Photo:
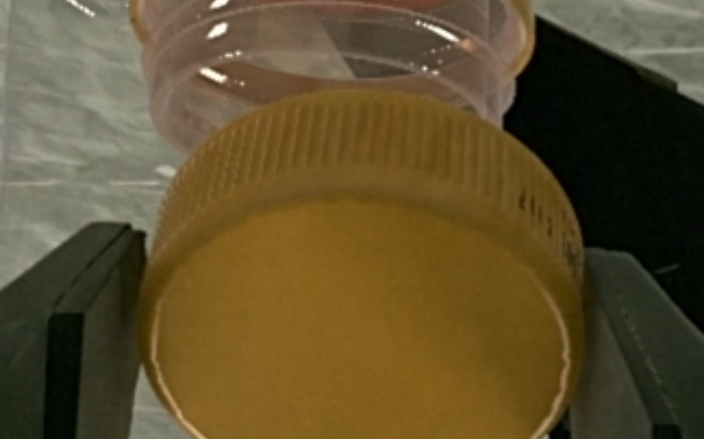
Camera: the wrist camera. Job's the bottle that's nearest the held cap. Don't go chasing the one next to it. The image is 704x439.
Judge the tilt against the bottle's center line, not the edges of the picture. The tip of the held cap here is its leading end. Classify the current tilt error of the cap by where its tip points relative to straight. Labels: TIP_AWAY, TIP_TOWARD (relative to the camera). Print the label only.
TIP_AWAY
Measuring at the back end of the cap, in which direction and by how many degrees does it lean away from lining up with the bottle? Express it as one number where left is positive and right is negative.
+2°
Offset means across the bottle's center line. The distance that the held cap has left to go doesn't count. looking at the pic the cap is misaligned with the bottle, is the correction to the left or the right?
to the left
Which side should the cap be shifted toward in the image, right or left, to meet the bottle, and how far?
Left, 5.0 mm
